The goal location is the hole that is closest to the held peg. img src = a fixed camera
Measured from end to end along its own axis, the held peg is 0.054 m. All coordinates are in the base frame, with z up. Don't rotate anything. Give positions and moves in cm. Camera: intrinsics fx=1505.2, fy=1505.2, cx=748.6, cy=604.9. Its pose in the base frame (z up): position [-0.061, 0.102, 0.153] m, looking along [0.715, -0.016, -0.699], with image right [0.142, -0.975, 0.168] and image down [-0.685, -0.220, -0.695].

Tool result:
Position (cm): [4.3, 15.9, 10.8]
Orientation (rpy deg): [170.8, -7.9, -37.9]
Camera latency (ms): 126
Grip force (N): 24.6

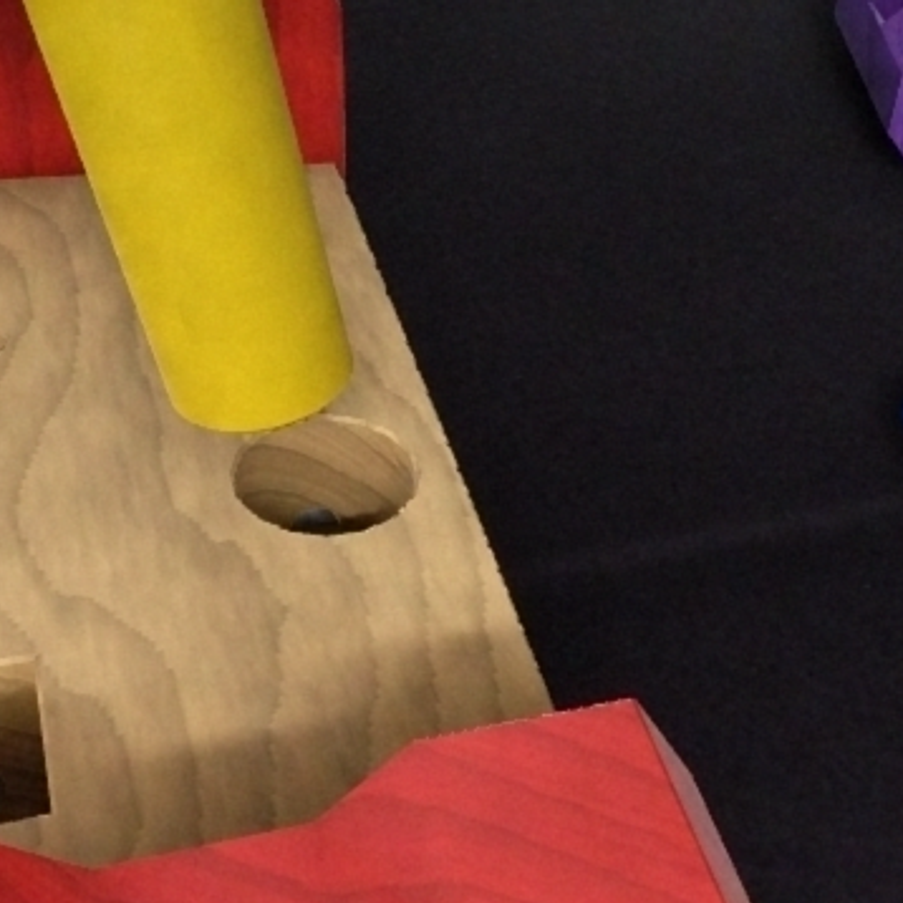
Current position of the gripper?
[4.3, 15.9, 10.8]

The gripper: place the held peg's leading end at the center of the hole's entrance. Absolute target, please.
[4.5, 15.4, 9.8]
